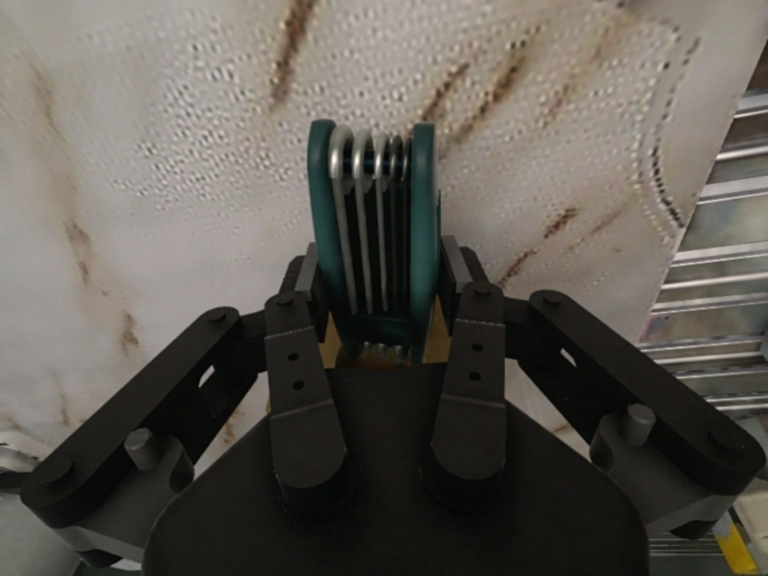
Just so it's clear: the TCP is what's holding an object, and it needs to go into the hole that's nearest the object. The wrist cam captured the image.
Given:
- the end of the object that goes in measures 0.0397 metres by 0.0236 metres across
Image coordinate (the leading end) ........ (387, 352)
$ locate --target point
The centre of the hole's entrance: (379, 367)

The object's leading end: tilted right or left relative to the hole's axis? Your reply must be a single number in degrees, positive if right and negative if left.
-0.5
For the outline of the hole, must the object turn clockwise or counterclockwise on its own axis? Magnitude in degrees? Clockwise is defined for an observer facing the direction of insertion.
7.9° counterclockwise
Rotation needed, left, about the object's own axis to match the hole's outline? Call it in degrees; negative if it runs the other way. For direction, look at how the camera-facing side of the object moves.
-7.9
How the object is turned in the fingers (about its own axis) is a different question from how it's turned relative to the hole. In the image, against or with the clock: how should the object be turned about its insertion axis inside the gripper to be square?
against the clock
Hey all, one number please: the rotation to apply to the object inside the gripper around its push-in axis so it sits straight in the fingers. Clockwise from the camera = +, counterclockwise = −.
-11.8°
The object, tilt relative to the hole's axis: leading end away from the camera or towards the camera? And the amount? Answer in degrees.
0.7° away
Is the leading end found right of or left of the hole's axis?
Right
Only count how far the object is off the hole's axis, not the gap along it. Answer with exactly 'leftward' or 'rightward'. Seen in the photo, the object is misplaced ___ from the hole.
rightward
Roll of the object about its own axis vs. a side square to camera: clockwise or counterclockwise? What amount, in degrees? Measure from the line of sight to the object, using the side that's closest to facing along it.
12.7° clockwise
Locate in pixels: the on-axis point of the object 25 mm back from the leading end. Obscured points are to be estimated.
(385, 320)
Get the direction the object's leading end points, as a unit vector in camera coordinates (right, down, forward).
[0.04, 0.69, 0.73]
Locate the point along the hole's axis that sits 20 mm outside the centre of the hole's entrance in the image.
(377, 344)
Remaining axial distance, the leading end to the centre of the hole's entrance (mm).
11.9 mm
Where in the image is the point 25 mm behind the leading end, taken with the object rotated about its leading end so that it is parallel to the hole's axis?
(384, 319)
